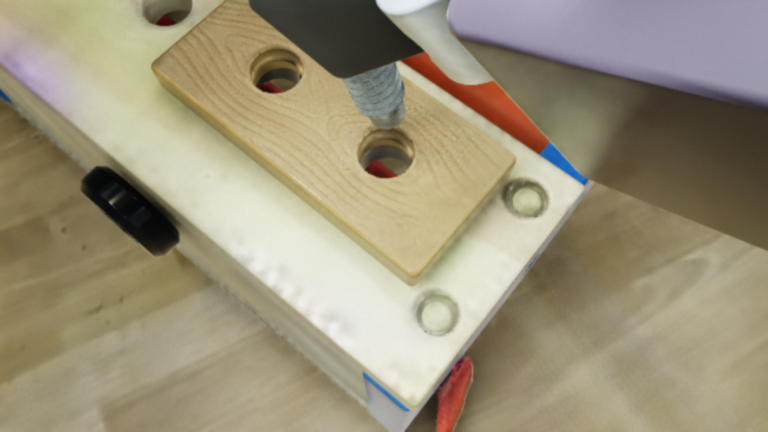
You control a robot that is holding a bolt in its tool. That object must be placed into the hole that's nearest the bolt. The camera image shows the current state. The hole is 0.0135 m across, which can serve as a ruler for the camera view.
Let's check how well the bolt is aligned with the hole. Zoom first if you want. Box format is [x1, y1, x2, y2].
[300, 40, 450, 190]
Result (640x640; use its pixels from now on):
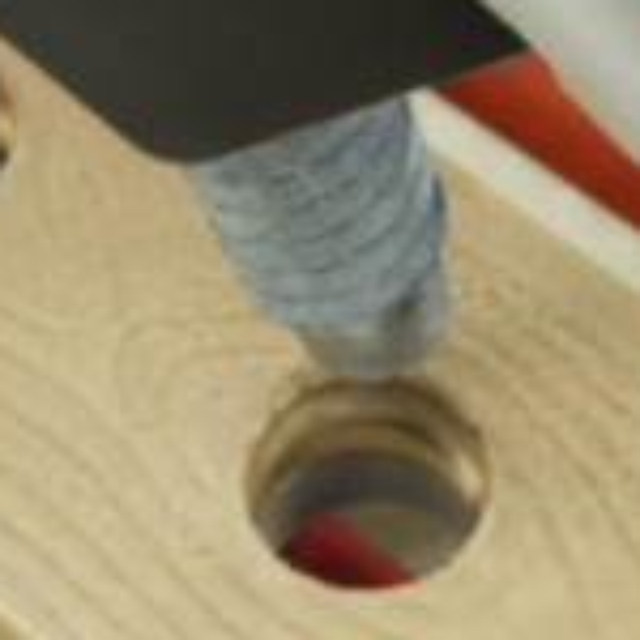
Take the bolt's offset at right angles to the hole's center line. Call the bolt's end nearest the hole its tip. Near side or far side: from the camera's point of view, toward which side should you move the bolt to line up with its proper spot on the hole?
Near side
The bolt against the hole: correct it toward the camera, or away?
toward the camera
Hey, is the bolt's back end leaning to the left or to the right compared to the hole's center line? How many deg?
Left, 15 deg
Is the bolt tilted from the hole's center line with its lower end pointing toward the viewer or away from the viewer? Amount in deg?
Toward, 3 deg
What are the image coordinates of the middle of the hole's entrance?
(366, 479)
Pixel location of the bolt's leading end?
(378, 321)
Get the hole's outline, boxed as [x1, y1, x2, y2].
[245, 374, 487, 589]
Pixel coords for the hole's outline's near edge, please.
(365, 589)
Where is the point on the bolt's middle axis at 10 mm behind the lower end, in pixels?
(330, 211)
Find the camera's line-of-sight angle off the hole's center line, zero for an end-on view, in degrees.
28 deg
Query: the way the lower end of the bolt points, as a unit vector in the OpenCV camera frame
[0.25, 0.41, 0.88]
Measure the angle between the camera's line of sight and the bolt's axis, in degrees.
37 deg
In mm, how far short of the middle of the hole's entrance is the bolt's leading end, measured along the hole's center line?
10 mm
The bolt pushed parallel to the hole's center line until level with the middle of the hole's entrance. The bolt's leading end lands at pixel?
(377, 414)
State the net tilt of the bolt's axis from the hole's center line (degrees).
15 deg
